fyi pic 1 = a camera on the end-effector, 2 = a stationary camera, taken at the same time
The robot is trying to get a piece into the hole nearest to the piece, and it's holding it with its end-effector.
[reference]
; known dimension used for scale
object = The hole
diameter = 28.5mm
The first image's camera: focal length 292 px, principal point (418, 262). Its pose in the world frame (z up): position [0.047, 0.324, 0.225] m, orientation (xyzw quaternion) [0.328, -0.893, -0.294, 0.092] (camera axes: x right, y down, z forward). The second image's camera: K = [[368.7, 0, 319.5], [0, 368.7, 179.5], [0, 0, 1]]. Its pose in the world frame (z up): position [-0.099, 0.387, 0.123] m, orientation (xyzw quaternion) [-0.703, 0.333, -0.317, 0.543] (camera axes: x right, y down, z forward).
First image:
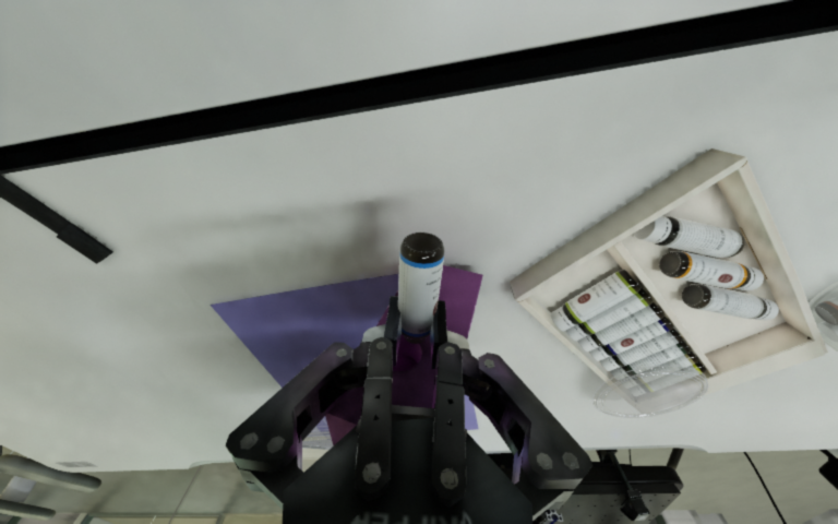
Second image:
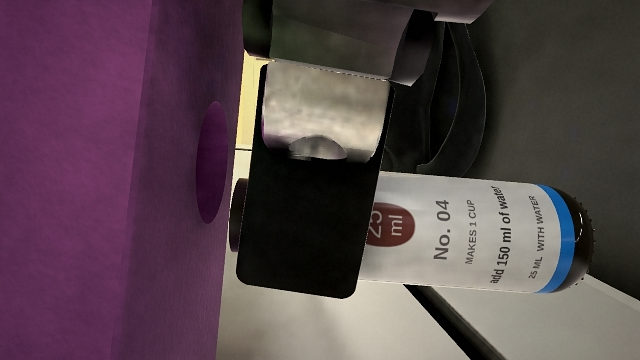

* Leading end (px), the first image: (415, 333)
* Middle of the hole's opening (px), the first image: (399, 351)
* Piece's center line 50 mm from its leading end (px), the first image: (420, 274)
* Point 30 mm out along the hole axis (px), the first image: (400, 319)
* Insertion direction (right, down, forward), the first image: [-0.05, 0.81, 0.59]
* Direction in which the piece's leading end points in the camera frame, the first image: [-0.07, 0.81, 0.58]
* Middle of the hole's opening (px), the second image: (214, 163)
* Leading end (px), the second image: (237, 214)
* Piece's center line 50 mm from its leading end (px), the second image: (464, 232)
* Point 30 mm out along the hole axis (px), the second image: (341, 173)
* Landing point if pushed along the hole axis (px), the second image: (202, 212)
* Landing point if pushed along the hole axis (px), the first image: (414, 341)
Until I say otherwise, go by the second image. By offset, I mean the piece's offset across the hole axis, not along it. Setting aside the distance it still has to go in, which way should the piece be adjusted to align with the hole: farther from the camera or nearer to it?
Farther
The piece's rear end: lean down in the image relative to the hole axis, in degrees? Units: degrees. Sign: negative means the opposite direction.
0.3
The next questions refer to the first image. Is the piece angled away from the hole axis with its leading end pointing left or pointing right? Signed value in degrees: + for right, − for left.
-0.6
